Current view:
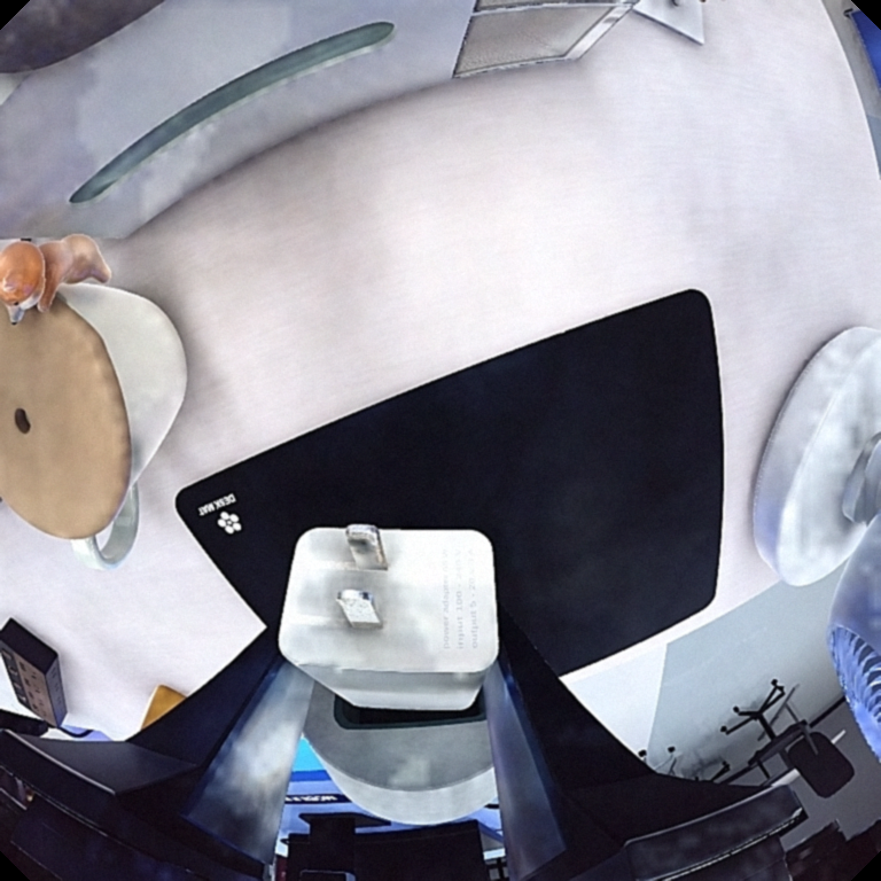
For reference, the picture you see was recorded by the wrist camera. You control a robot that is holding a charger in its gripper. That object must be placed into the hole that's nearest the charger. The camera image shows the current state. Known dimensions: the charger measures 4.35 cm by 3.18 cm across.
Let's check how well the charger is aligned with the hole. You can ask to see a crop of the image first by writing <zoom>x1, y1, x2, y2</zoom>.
<zoom>160, 240, 680, 760</zoom>
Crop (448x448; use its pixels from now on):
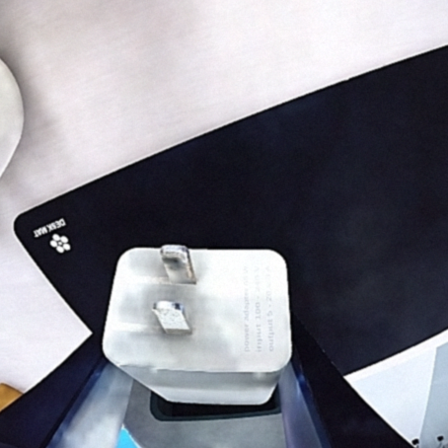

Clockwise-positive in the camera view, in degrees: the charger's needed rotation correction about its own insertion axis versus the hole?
-6°

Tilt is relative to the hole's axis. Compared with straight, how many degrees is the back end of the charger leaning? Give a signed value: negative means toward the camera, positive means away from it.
-23°

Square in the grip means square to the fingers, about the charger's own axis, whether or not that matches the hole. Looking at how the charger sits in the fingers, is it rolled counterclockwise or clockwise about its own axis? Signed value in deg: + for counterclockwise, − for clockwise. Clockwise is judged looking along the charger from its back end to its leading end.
0

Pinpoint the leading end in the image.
[216, 366]

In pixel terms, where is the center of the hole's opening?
[218, 376]

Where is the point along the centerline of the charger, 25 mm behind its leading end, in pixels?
[211, 350]

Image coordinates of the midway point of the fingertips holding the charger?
[207, 323]

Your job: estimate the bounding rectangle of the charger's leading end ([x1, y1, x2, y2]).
[159, 327, 272, 404]

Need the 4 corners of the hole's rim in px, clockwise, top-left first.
[161, 344], [271, 337], [287, 408], [156, 416]

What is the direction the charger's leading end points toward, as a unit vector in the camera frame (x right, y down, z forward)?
[0.01, 0.69, 0.73]

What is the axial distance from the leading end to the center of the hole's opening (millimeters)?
7

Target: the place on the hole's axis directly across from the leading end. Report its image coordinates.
[217, 366]

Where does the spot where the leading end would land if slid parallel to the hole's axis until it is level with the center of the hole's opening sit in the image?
[218, 375]
